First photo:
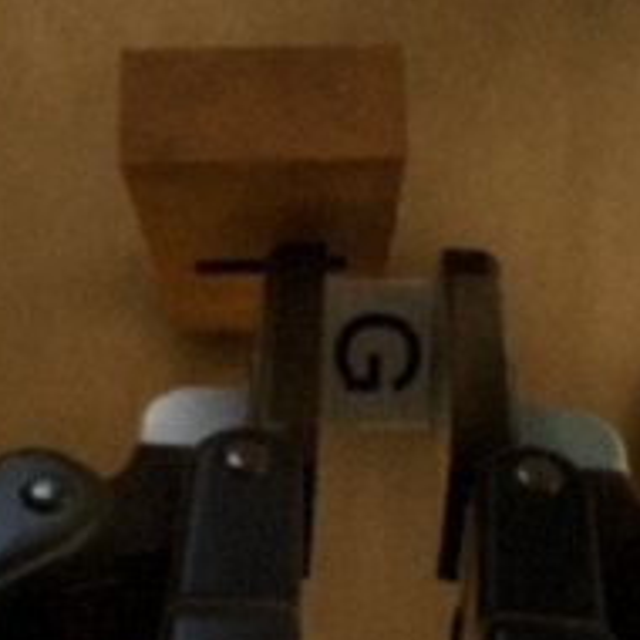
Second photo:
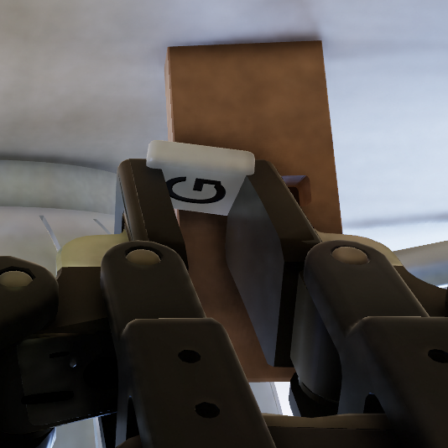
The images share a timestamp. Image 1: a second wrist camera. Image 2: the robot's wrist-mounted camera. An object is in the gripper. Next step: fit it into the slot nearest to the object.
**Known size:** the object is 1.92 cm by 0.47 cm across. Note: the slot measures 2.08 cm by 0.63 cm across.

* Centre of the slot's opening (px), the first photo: (270, 265)
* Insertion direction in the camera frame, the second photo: [0.07, 0.28, 0.96]
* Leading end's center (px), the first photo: (376, 279)
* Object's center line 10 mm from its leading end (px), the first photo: (374, 355)
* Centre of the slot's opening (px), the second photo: (258, 192)
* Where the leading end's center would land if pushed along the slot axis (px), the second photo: (188, 204)
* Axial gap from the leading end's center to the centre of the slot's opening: 3.0 mm
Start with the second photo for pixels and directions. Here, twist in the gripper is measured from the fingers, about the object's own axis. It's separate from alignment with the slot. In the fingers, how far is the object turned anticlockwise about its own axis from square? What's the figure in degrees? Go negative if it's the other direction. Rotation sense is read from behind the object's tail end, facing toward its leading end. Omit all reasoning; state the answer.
-9
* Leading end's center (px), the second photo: (189, 201)
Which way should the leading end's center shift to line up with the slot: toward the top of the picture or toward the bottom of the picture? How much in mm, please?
2.3 mm up
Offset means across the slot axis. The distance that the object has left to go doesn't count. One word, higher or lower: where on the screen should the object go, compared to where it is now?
higher
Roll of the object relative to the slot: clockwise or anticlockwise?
Clockwise
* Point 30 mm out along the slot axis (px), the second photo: (284, 157)
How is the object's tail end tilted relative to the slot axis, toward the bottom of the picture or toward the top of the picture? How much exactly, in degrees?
15° up
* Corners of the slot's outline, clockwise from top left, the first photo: (191, 260), (348, 256), (347, 271), (194, 275)
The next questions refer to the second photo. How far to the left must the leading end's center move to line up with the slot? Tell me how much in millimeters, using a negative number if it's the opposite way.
-14.0
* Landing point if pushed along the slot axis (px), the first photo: (375, 258)
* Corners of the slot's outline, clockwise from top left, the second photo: (204, 178), (309, 175), (312, 206), (206, 209)
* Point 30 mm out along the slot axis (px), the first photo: (274, 490)
